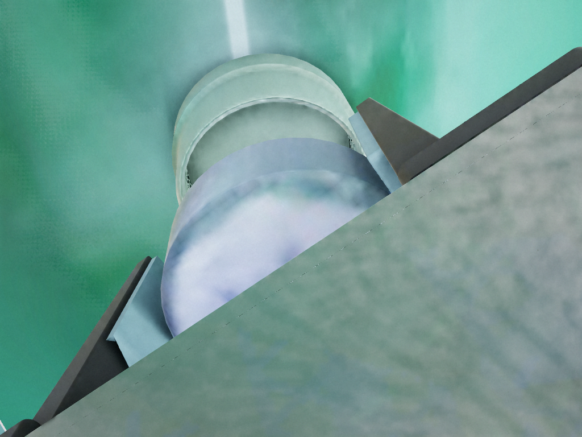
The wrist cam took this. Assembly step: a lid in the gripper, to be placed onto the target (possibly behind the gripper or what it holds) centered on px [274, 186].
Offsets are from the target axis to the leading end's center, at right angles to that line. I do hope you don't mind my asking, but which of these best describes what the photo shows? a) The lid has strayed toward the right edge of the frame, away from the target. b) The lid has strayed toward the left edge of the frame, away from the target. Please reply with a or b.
a
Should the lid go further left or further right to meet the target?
left
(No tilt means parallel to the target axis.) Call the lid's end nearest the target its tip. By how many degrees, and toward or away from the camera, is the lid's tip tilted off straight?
4 degrees, away from the camera.
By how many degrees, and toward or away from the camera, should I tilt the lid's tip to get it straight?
4 degrees, toward the camera.
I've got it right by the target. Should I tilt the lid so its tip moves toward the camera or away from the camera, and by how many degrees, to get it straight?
Tip toward the camera, 4°
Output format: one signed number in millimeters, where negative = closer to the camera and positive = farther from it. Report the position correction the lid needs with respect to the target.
-3.0
